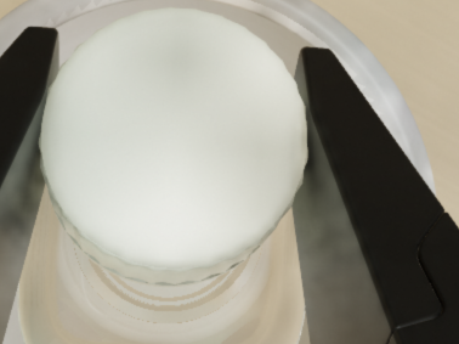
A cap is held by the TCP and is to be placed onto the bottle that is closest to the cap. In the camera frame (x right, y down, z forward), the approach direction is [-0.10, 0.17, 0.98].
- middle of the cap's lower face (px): (169, 163)
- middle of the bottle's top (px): (170, 221)
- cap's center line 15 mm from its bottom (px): (174, 140)
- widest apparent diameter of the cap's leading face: 244 px
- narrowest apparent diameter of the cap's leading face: 239 px
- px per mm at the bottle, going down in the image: 7.2
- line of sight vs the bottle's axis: 1°
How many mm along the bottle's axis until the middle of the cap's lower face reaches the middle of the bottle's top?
Unclear from nearly end-on: about 3 to 21 mm. A look from the side would settle it.
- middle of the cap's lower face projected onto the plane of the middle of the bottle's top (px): (169, 169)
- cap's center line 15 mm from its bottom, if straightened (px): (171, 155)
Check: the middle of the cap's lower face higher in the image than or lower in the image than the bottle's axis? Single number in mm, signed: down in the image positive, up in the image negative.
-7.4
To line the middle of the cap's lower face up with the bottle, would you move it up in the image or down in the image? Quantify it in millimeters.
down, 7.4 mm
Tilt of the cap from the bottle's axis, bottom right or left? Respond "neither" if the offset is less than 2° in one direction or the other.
neither
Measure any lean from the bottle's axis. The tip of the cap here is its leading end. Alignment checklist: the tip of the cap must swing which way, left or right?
right
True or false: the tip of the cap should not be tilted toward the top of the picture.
False
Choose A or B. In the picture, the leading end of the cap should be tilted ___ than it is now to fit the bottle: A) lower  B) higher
B
